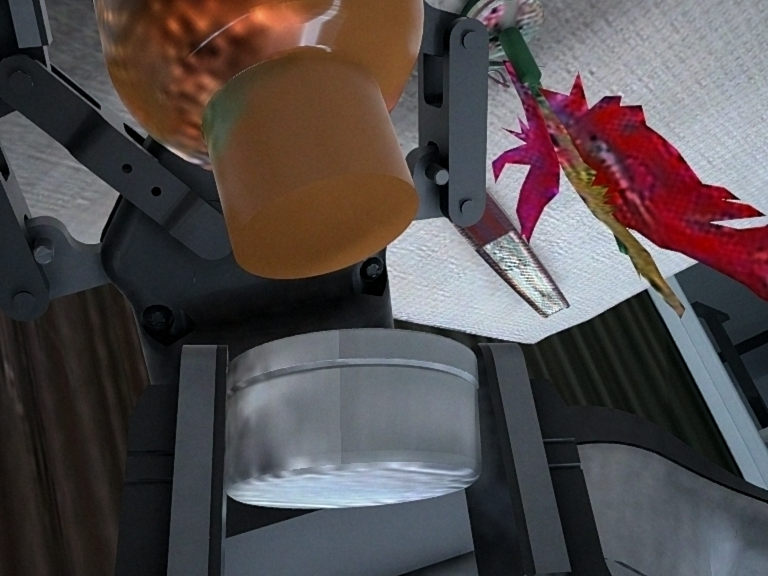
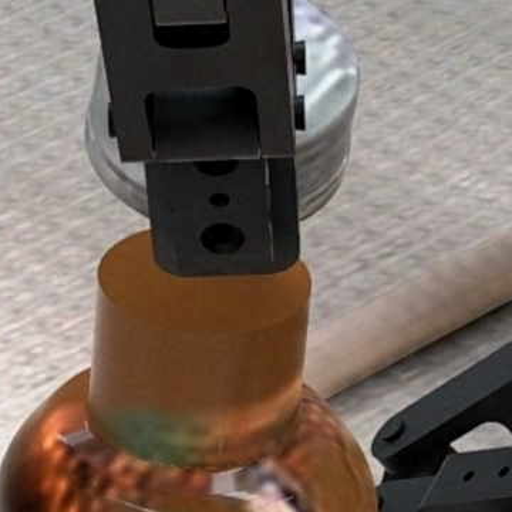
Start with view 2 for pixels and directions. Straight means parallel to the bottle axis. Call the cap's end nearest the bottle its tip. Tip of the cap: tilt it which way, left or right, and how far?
3.7° to the right

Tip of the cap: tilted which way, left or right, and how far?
3.7° to the left

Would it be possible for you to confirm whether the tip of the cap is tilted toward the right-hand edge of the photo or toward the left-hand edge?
It is tilted toward the left-hand edge.

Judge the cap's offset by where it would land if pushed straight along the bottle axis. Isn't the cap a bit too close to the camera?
Yes

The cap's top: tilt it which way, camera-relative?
Away from the camera.

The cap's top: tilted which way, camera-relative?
Toward the camera.
